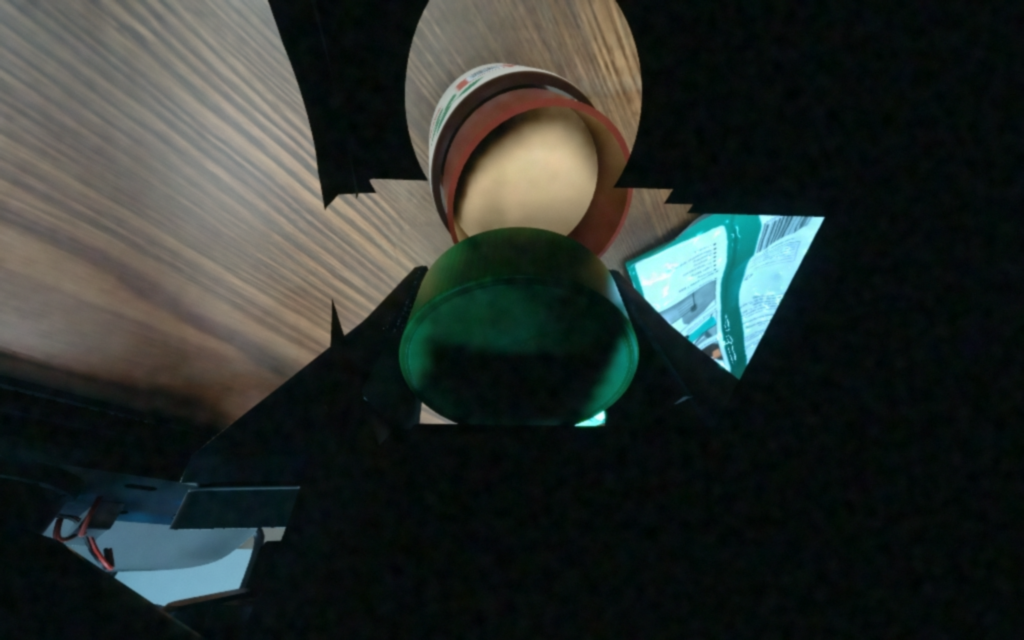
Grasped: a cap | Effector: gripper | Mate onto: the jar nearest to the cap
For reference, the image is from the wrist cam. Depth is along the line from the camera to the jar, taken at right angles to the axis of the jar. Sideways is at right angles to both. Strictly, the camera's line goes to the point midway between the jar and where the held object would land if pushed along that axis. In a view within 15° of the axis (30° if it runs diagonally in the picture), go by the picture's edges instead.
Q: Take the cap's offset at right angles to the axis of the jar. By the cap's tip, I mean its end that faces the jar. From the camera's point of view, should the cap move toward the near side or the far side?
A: Toward the near side.
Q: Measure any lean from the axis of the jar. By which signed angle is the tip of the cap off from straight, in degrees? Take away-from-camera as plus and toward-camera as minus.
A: +7°
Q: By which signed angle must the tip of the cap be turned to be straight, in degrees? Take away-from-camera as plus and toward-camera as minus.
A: -7°
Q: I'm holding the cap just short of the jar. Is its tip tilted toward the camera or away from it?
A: Away from the camera.
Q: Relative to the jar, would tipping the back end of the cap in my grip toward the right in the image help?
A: Yes
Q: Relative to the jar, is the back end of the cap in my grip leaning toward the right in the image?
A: No
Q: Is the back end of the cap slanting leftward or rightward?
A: It slants leftward.
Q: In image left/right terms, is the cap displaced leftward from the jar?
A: Yes
